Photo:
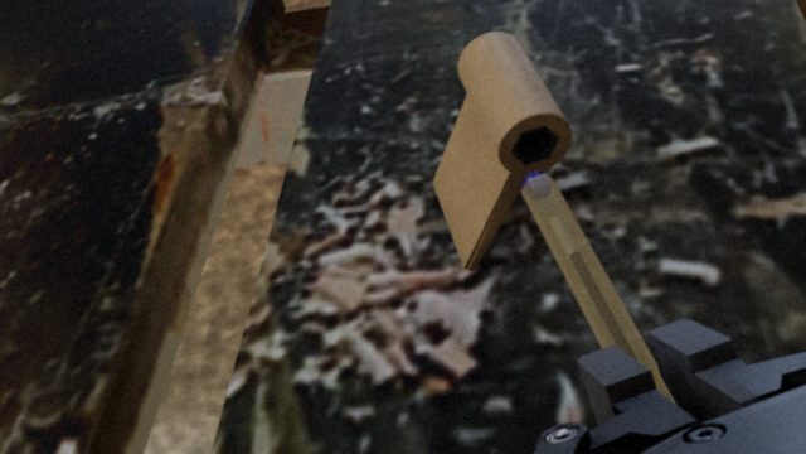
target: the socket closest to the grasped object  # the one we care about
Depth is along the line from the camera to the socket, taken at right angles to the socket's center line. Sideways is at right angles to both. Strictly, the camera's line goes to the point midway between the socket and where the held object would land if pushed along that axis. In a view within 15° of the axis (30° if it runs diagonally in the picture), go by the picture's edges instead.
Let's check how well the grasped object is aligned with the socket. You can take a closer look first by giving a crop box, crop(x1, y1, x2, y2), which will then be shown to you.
crop(430, 70, 640, 280)
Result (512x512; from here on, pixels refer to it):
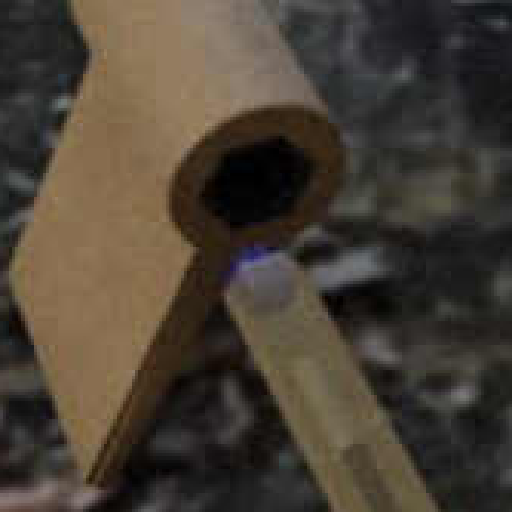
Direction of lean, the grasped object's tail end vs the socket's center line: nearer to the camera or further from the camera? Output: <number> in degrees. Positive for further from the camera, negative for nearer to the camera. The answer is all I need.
8
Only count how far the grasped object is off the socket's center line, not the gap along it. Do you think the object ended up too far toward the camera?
No
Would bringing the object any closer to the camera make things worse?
No
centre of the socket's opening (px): (257, 183)
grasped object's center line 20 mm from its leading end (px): (344, 434)
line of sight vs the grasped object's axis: 54°
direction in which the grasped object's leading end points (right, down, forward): [-0.28, -0.75, 0.60]
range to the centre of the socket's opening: 18.3 cm
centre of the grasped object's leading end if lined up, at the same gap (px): (282, 230)
